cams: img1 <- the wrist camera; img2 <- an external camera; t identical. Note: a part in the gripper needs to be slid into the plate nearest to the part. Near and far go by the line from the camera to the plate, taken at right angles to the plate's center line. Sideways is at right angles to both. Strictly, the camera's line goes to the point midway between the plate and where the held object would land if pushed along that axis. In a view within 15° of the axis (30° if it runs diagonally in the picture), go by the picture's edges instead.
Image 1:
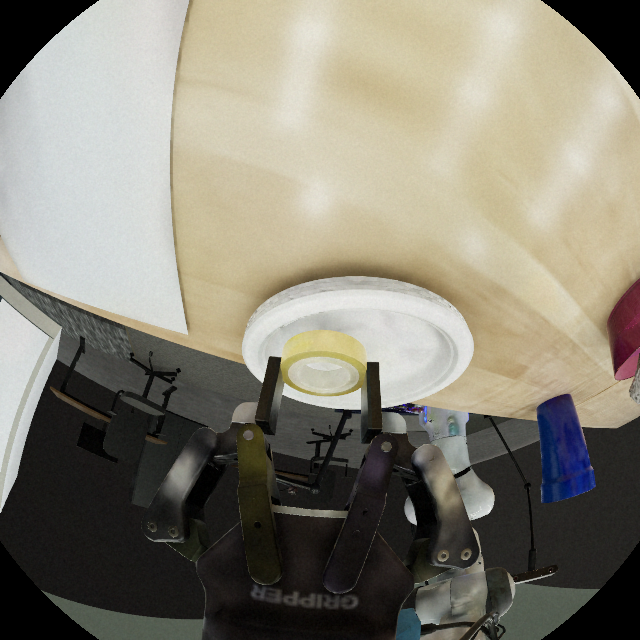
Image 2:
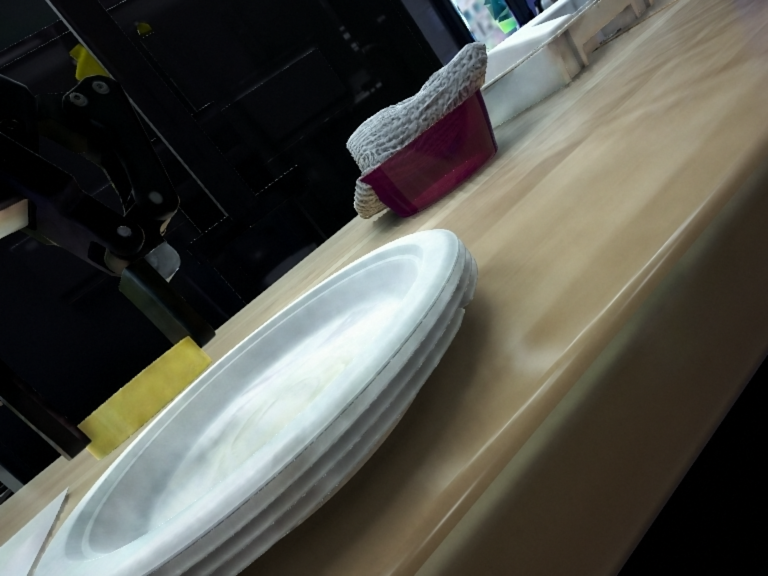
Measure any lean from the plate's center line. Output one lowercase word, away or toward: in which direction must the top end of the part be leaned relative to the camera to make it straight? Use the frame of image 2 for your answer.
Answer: toward

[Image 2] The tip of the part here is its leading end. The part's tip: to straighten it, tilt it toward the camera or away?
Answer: Away, by 5°.

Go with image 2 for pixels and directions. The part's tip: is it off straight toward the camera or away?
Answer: Toward, by 5°.

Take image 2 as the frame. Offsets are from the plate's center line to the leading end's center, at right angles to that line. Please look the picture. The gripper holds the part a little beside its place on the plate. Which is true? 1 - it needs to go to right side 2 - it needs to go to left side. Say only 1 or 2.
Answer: 1

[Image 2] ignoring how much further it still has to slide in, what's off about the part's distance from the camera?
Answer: it's too far

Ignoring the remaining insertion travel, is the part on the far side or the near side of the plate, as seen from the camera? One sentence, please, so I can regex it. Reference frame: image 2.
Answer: It is on the far side.
